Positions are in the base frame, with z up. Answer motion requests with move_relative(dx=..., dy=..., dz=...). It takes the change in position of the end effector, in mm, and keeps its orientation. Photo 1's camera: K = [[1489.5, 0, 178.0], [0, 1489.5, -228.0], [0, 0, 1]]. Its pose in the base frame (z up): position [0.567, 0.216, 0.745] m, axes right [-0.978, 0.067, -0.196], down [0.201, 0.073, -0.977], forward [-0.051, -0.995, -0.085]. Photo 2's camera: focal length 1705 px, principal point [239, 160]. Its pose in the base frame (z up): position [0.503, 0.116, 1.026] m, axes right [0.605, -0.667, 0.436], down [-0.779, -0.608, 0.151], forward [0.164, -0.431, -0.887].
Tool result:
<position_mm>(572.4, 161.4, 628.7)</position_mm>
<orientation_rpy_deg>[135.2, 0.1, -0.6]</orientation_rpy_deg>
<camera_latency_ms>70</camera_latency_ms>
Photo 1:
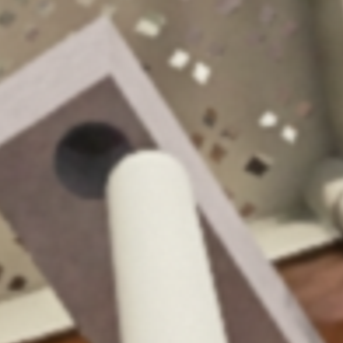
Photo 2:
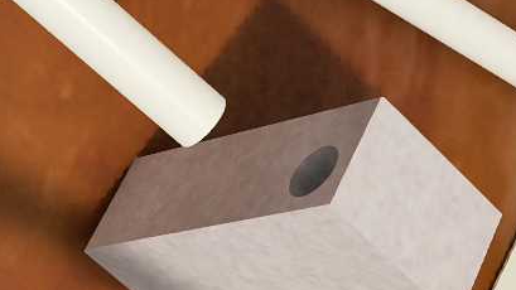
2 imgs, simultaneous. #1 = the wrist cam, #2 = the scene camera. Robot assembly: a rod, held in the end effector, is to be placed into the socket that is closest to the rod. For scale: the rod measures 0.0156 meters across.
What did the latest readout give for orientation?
[135.2, 0.1, -0.6]
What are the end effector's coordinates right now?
(572.4, 161.4, 628.7)
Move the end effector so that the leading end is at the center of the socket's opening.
move_relative(dx=10.8, dy=-34.7, dz=-4.0)
